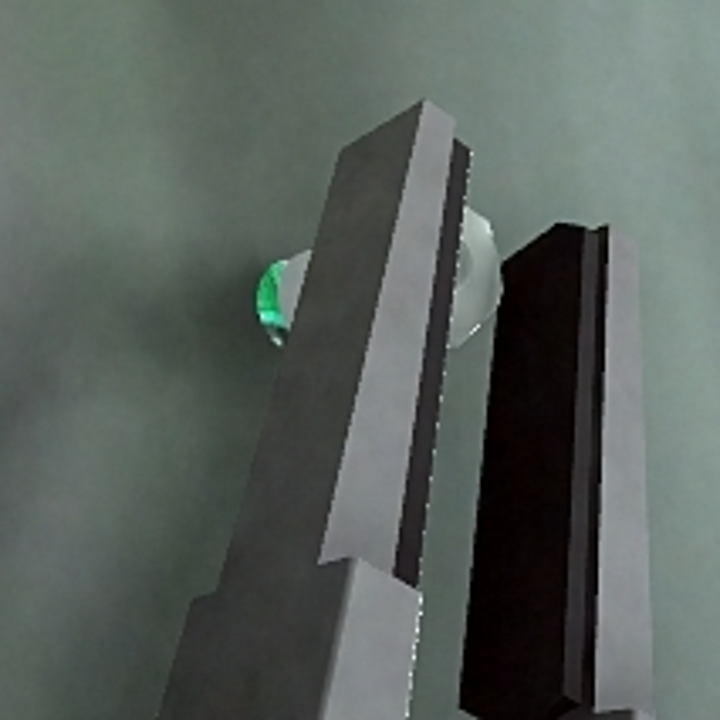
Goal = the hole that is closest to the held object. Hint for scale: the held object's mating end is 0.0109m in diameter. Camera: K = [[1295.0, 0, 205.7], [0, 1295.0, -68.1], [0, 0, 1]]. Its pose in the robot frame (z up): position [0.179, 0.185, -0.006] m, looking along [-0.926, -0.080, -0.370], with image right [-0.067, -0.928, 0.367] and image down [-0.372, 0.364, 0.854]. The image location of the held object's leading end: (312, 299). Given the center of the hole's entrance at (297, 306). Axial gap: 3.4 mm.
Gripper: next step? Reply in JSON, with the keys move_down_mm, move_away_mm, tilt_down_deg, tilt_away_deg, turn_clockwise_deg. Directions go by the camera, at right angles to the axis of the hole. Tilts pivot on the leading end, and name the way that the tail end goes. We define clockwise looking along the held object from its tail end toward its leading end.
{"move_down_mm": 0.1, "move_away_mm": 0.0, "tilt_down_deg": -3, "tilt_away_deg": -2, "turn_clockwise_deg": 0}
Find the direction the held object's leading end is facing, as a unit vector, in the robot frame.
[-0.82, 0.56, -0.15]
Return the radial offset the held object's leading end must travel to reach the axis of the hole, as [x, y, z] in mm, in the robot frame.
[0.0, 0.0, 0.1]
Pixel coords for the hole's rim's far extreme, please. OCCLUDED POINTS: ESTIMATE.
(333, 292)
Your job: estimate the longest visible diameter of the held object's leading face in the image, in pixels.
97 px
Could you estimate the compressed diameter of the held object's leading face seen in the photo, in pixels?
74 px
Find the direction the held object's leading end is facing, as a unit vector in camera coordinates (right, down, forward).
[-0.52, 0.38, 0.77]
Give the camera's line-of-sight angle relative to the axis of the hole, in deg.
35°
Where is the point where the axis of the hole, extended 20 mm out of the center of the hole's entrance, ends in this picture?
(395, 269)
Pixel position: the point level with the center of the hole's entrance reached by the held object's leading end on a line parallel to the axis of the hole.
(297, 305)
